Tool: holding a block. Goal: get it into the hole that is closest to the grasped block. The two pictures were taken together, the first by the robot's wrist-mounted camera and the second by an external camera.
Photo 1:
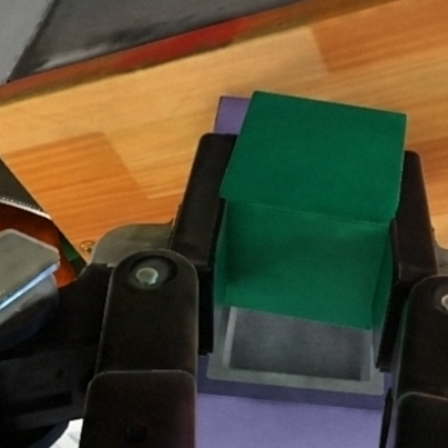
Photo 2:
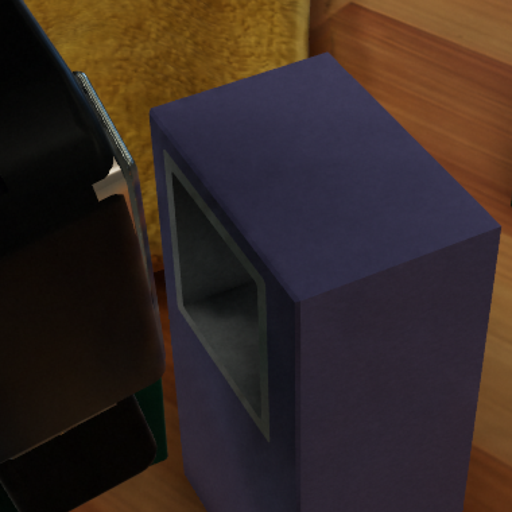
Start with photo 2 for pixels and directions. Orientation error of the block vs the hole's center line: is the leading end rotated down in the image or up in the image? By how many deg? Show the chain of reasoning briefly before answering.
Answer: Leading end at [126, 337]
10 mm back along its center line: [66, 360]
If it were straight, that would be at [66, 359]
The difference has a component of 0.8 px down in the image
At about 6.52 px/mm, that's 0.8 / 6.52 = 0.1 mm
Its tail end leans asin(0.1 / 10) = 1° that way, so its leading end points up in the image
=> up, 1 deg
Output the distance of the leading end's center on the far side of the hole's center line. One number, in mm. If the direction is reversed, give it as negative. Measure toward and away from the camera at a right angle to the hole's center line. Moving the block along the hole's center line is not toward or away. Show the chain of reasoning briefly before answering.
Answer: Photo 2: leading end at [126, 337], hole at [216, 296]
Photo 1: leading end at [306, 260], hole at [300, 313]
Let g be the gap along the axis, d the offset away from photo 2's camera, and s the offset downward in photo 2
s ≈ 1.2 mm
In photo 2 it looks 15.4 mm out along the axis: 0.96 g + 0.29 d = 15.4
In photo 1 it looks 0.0 mm across the axis (right is positive): 0.67 d - 0.74 s = 0.0
Solving: g = 15.6 mm, d = 1.3 mm
=> 1.3
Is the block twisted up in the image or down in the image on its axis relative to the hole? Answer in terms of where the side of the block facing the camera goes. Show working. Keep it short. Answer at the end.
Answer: Across its leading end, its midline runs from [90, 275] to [165, 405]
Matched to the hole, that would run from [91, 281] to [164, 399]
So it's rolled about 6° down in the image
=> down
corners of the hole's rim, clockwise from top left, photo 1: [239, 252], [371, 265], [370, 382], [221, 367]
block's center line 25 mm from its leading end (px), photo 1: [316, 169]
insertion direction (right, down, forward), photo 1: [-0.06, 0.68, 0.73]
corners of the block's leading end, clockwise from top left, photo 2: [81, 211], [160, 343], [169, 460], [98, 332]
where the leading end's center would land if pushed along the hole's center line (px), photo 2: [217, 304]
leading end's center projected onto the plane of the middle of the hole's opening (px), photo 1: [301, 306]
